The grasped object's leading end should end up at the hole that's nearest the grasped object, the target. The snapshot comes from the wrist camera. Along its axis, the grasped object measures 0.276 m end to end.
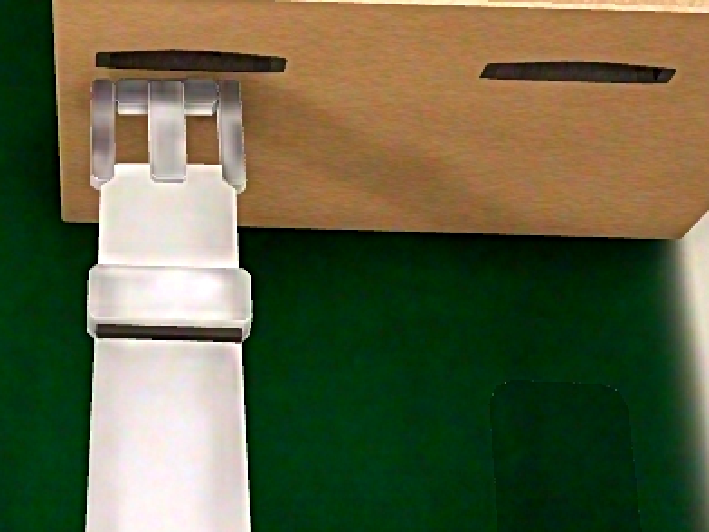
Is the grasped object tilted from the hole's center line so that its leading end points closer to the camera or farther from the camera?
Farther
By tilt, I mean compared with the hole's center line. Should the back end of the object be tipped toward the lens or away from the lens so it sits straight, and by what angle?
Away from the lens, 10°
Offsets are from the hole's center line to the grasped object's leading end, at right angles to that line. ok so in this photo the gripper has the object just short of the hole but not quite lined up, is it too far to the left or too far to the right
too far to the left
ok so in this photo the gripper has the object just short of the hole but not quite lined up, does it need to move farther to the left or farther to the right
farther to the right
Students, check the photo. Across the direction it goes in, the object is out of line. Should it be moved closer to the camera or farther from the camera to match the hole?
Closer
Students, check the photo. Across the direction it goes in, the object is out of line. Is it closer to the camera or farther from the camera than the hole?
Farther
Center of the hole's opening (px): (190, 60)
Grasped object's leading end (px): (166, 79)
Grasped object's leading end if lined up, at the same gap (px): (190, 71)
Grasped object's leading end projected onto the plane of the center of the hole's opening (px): (166, 67)
